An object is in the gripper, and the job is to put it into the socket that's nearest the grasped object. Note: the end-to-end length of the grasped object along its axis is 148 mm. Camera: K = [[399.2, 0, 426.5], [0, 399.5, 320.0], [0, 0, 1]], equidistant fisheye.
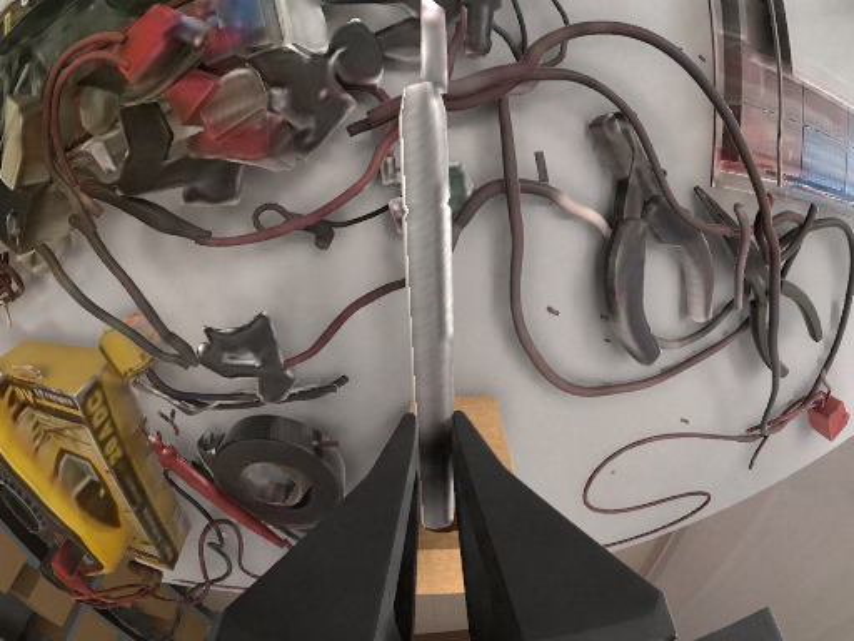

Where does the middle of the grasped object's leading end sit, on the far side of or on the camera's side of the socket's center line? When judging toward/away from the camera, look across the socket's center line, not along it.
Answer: Camera's side

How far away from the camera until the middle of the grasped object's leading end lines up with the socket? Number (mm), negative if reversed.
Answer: 3.0

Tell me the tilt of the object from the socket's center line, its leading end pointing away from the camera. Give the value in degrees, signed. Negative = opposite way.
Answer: -2.7

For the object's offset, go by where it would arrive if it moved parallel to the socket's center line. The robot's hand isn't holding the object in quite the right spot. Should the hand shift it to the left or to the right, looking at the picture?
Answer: It should shift it to the right.

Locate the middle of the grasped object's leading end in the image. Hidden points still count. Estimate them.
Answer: (436, 524)

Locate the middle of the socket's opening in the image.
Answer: (442, 521)

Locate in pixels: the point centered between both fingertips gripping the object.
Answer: (434, 428)

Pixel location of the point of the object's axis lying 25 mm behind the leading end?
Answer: (435, 472)

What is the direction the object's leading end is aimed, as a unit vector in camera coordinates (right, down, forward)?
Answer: [0.04, 0.92, 0.38]

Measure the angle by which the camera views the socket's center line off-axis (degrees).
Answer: 36.2

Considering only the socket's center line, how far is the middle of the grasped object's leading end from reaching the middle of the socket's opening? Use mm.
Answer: 2.3 mm

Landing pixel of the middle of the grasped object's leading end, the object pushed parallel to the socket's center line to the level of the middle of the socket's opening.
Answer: (436, 528)
